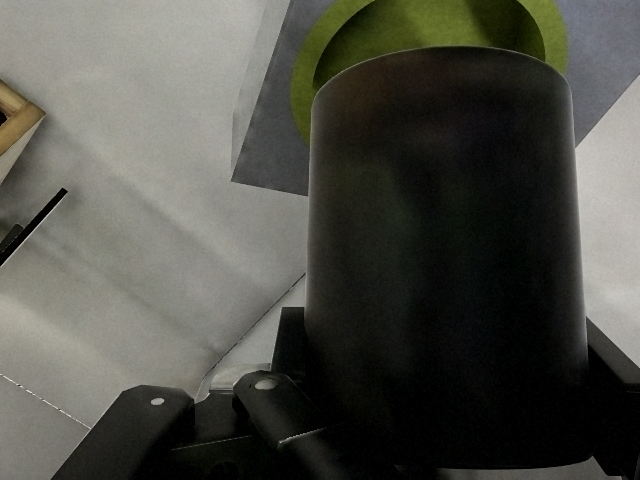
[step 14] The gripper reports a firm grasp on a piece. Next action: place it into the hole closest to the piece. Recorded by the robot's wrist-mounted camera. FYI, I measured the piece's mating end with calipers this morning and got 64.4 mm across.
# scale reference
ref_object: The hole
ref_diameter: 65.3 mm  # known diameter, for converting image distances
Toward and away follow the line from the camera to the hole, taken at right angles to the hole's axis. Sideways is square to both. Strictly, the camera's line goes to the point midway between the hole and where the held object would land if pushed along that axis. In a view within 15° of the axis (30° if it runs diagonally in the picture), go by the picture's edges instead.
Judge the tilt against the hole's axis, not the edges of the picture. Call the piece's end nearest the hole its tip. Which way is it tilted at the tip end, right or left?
right
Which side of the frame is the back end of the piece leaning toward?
Left
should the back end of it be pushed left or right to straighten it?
right
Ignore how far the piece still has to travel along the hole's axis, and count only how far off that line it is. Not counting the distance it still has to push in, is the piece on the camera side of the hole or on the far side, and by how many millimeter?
On the camera side, 8 mm.
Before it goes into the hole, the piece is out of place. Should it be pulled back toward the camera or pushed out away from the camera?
Pushed out
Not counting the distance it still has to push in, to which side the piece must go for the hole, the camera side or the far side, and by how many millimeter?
To the far side, 8 mm.
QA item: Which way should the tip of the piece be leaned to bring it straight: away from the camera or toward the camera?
The tip should be leaned 26° away from the camera.
